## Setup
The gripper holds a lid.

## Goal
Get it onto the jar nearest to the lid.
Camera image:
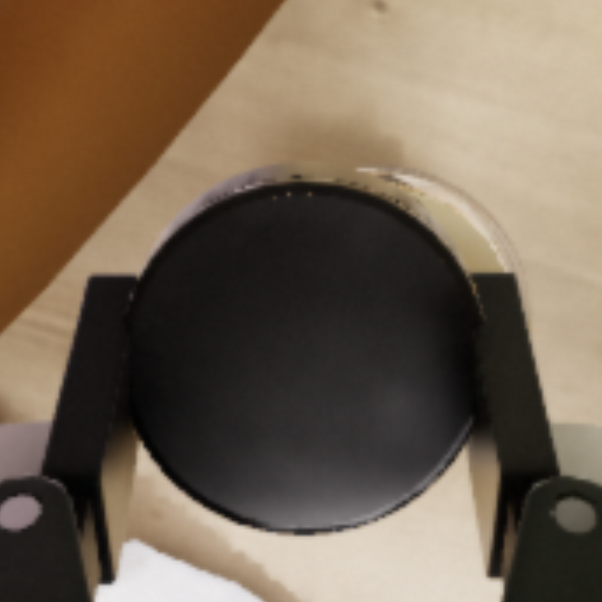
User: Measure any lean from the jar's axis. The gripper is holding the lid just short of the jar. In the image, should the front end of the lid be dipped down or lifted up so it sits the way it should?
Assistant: down

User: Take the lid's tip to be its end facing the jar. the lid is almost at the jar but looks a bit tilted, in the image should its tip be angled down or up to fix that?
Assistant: its tip should be angled down.

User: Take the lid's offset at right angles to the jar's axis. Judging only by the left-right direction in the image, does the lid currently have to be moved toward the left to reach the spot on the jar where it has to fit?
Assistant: No
